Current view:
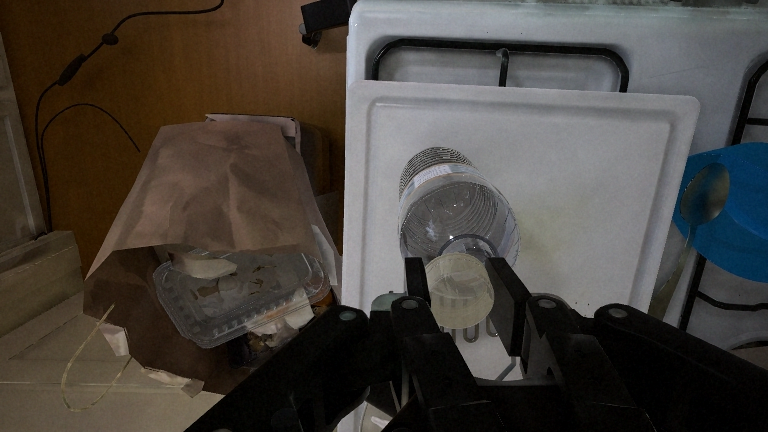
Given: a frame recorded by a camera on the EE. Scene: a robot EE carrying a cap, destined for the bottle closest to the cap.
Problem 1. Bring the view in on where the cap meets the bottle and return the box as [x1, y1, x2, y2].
[360, 180, 530, 350]
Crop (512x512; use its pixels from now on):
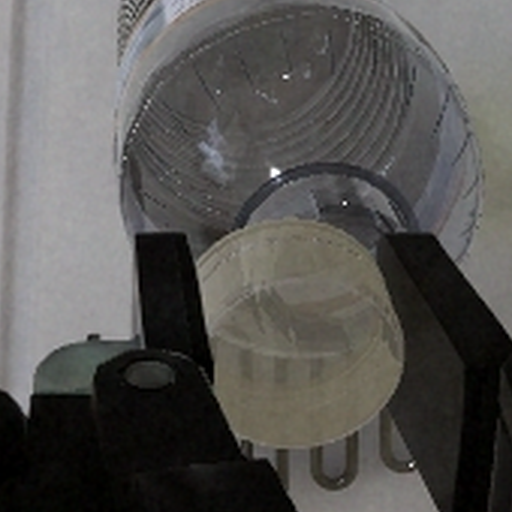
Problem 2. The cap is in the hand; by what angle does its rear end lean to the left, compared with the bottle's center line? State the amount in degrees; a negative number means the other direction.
0
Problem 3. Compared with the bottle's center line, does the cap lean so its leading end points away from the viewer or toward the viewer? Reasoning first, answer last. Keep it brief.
If it were straight, the cap would be seen about 26° from end-on
It's seen about 35° from end-on
Its rear end leans 35 - 26 = 9° away from the viewer, so its leading end points toward the viewer
Answer: Toward
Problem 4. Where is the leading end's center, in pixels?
[282, 308]
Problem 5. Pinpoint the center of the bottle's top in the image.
[336, 284]
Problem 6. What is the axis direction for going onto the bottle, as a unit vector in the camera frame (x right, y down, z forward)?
[0.05, -0.28, 0.96]
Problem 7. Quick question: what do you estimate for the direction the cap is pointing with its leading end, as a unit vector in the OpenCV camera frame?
[0.00, -0.41, 0.91]
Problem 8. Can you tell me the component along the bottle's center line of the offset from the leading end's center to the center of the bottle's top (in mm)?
7.5 mm
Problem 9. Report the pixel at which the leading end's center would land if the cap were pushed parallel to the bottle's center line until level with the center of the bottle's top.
[276, 285]
